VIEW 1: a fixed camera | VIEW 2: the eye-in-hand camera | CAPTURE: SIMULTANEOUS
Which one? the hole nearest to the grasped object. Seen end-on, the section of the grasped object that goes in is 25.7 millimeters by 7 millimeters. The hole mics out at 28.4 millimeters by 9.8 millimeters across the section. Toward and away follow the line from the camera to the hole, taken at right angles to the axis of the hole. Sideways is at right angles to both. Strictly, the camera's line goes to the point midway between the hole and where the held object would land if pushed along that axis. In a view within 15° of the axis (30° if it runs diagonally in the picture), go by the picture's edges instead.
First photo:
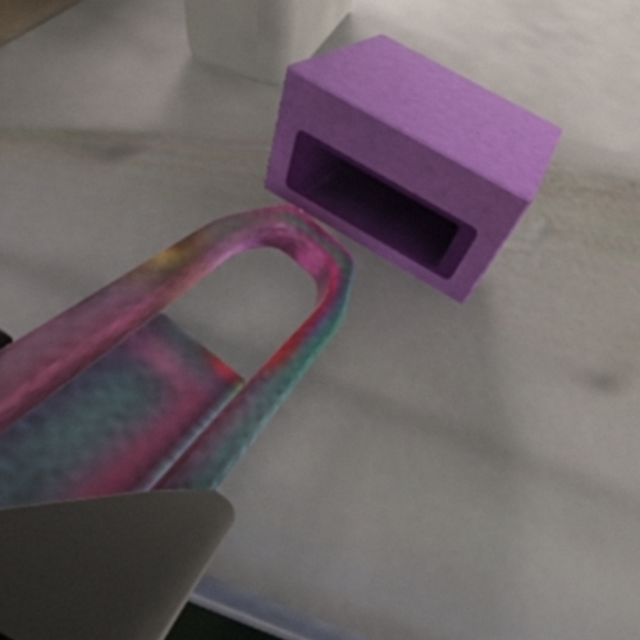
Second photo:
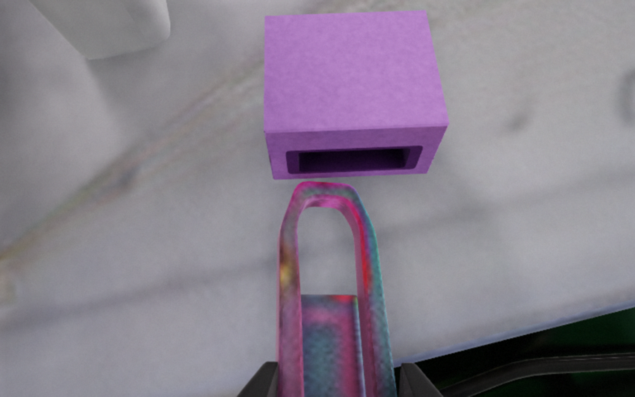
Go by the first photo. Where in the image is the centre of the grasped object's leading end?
(317, 240)

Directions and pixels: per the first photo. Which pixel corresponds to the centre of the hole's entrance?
(375, 206)

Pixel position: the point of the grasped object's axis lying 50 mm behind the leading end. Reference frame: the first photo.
(84, 453)

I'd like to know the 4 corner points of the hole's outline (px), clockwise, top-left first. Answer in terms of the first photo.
(311, 141), (460, 226), (436, 269), (299, 189)

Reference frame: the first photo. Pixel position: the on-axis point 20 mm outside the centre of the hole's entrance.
(315, 265)

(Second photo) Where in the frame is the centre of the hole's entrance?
(353, 160)

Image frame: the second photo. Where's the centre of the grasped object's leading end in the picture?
(323, 186)

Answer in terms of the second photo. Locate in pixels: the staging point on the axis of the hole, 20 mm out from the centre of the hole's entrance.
(359, 232)

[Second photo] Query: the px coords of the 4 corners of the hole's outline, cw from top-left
(297, 152), (411, 148), (404, 167), (299, 172)

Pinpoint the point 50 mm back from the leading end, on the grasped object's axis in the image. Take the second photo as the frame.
(335, 377)

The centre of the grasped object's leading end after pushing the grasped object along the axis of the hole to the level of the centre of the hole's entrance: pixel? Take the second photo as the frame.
(323, 183)

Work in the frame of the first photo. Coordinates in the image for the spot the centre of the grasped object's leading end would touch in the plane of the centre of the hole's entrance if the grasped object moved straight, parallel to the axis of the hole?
(320, 237)

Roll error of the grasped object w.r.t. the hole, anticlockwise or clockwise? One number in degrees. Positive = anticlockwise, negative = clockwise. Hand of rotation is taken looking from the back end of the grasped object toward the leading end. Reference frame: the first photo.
-13

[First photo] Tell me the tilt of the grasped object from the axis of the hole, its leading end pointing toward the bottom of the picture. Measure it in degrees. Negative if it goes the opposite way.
0

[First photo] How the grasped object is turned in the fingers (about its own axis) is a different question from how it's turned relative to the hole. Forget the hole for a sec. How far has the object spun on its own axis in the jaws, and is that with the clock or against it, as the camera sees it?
15 degrees with the clock

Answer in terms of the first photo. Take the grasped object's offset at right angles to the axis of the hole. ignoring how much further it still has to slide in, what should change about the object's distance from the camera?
make it closer

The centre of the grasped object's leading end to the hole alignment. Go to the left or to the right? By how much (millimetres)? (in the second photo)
Right, 8 mm

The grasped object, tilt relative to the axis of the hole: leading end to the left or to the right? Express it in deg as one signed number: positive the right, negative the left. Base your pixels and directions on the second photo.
0
